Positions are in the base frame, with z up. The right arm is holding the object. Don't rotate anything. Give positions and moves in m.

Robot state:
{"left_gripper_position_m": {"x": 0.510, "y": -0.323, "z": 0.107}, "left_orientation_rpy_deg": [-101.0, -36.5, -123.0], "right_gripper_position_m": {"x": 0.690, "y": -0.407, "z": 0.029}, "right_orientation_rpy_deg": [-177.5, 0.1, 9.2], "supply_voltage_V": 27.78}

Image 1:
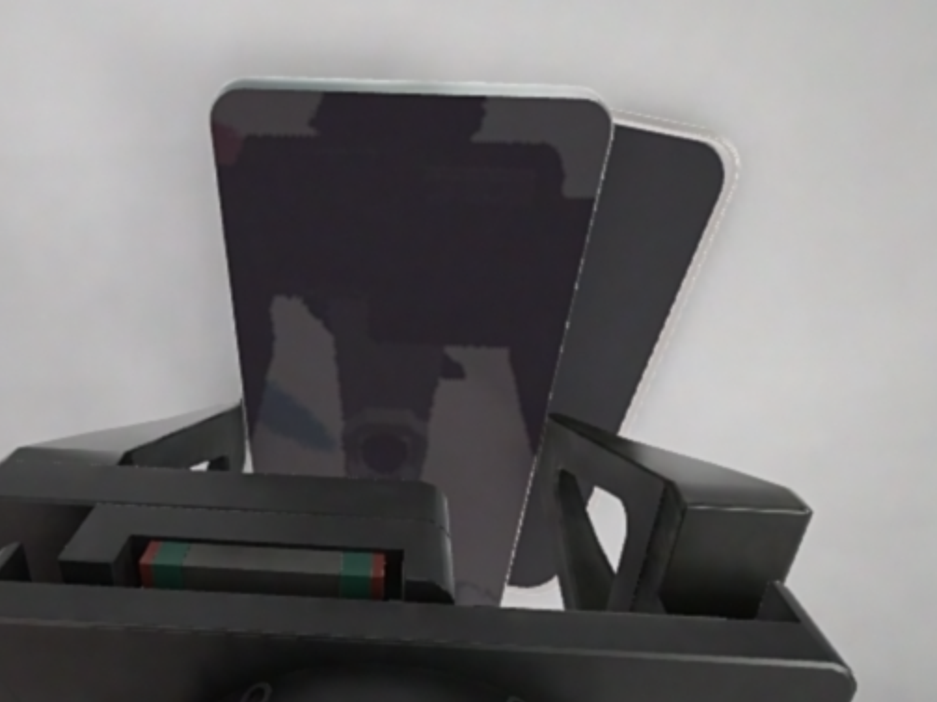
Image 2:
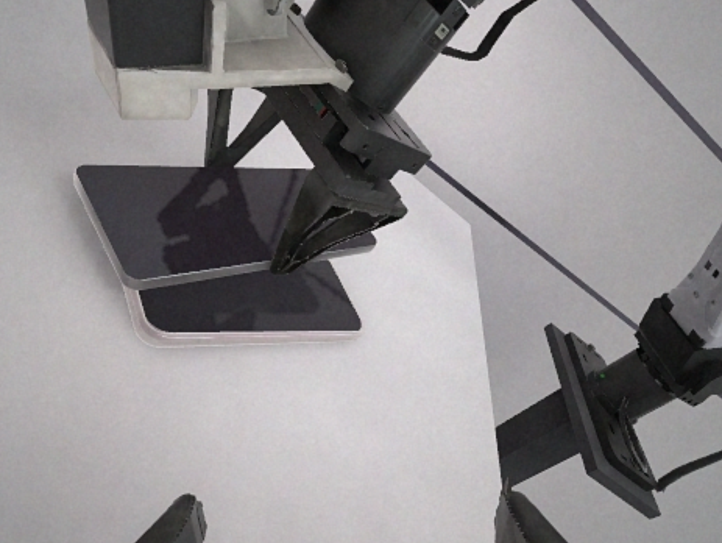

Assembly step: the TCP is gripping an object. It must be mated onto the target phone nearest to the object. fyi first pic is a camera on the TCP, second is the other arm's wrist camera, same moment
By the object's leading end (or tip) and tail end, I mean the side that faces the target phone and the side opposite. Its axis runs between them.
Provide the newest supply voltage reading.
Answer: 27.78 V
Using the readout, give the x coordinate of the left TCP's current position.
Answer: 0.510 m
